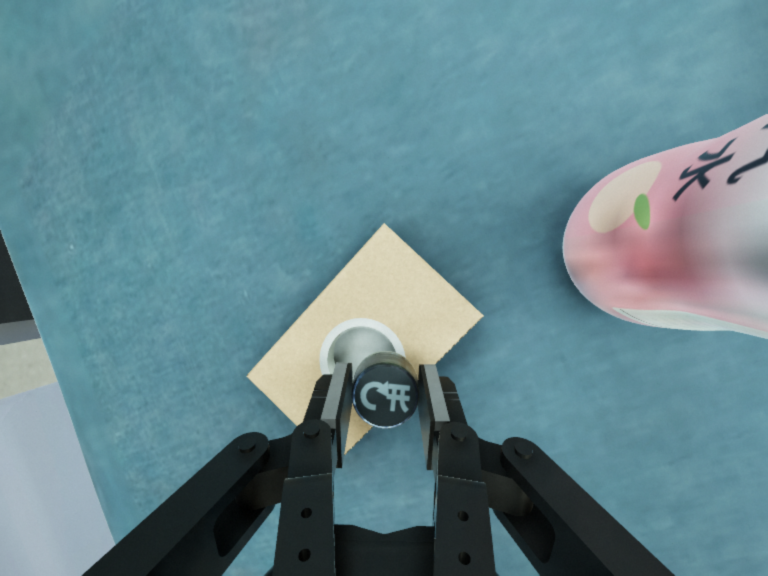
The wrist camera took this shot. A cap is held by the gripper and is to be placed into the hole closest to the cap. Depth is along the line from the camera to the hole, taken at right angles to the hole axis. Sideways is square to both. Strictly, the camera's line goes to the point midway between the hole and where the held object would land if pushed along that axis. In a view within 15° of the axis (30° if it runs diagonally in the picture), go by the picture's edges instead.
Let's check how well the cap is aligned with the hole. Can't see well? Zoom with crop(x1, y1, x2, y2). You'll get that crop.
crop(350, 250, 570, 470)
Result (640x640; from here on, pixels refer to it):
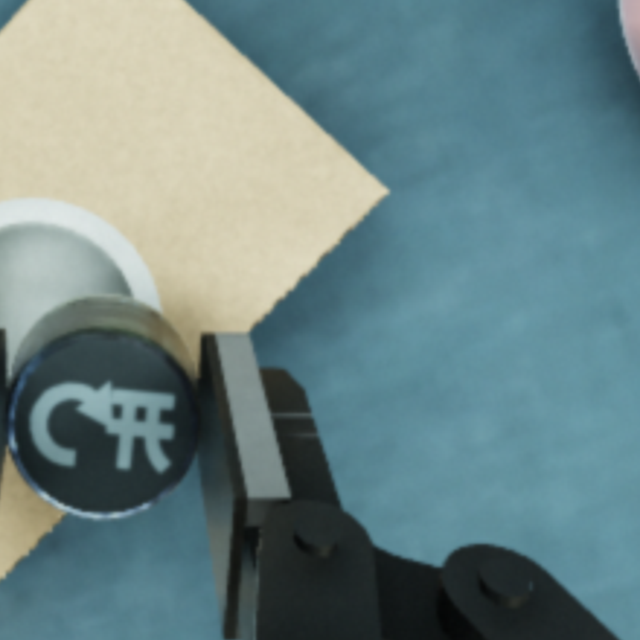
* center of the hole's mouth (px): [35, 324]
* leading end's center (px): [103, 383]
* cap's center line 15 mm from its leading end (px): [102, 417]
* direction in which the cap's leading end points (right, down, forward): [0.02, -0.06, 1.00]
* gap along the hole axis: 2.9 mm
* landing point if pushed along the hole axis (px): [105, 378]

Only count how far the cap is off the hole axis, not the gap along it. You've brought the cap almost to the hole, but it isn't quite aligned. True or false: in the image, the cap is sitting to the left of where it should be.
False

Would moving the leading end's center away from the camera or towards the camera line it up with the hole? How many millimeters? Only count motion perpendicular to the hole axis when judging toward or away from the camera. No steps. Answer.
towards, 2.3 mm
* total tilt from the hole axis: 6.2 degrees
